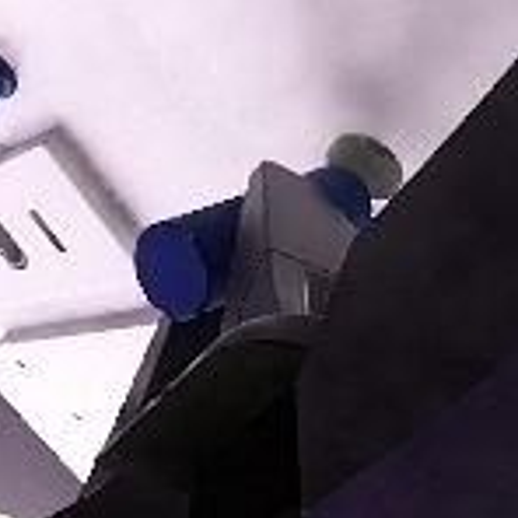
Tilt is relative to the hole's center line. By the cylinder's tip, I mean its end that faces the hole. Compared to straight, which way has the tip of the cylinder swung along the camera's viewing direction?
Away from the camera
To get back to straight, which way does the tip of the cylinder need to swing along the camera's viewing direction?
Toward the camera
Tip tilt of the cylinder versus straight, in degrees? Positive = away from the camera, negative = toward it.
+18°
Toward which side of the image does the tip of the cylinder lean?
Right
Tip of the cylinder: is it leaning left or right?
Right.
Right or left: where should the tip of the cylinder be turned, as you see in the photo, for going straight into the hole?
left
